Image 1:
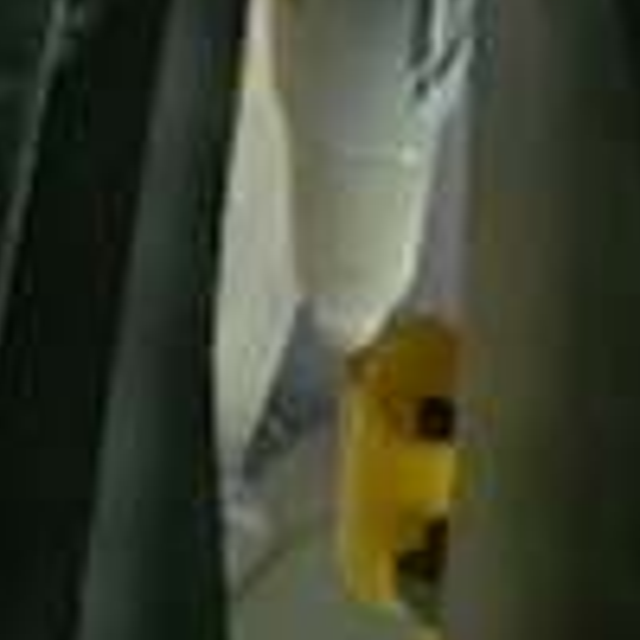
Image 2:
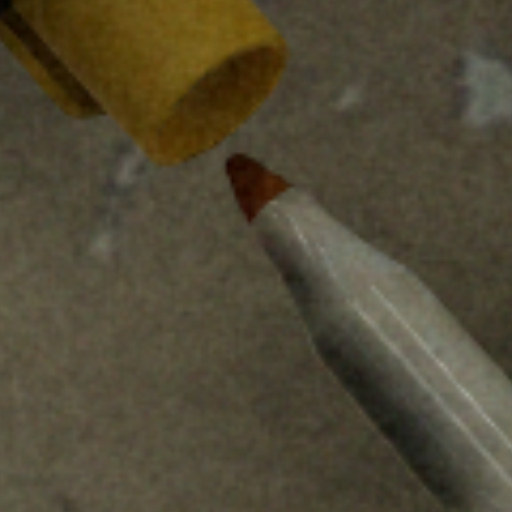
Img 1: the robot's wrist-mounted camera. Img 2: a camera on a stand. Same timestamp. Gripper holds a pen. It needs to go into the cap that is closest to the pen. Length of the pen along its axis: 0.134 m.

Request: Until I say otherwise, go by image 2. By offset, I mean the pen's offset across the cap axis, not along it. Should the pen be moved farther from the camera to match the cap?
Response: No
